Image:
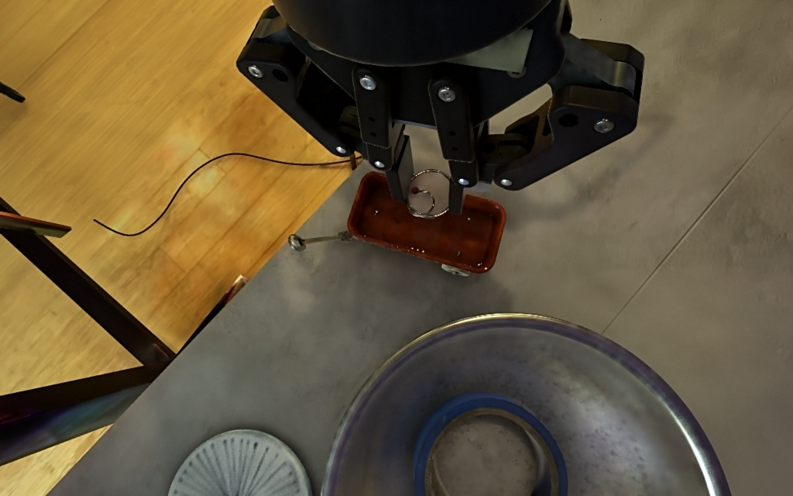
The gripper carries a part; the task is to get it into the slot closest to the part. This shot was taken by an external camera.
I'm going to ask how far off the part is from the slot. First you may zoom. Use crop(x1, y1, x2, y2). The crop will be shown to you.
crop(310, 40, 620, 350)
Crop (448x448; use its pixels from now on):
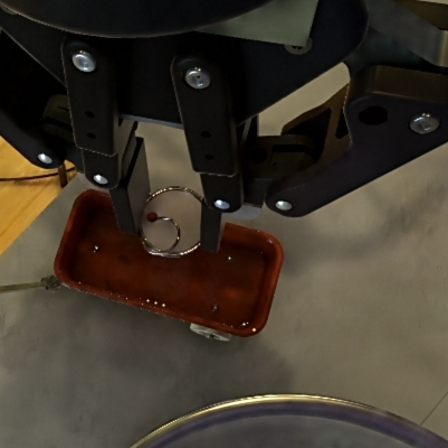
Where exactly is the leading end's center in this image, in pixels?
(171, 223)
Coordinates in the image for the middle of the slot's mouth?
(167, 259)
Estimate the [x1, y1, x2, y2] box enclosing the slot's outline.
[55, 189, 281, 334]
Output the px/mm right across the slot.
2.2
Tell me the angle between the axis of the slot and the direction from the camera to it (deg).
14°
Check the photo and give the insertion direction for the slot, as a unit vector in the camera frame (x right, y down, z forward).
[0.07, 0.17, 0.98]
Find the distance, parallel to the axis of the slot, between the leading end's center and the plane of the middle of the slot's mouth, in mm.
Unclear when looking along the axis: probably 20 to 44 mm. A side view would settle it.
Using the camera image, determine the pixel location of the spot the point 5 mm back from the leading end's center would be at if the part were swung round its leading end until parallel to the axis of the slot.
(172, 219)
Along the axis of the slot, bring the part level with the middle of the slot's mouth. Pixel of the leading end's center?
(170, 242)
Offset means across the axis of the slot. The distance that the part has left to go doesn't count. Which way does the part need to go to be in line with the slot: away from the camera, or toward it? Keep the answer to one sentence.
It needs to go toward the camera.
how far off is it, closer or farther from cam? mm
farther, 7.9 mm
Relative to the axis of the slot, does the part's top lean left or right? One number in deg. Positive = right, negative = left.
-3
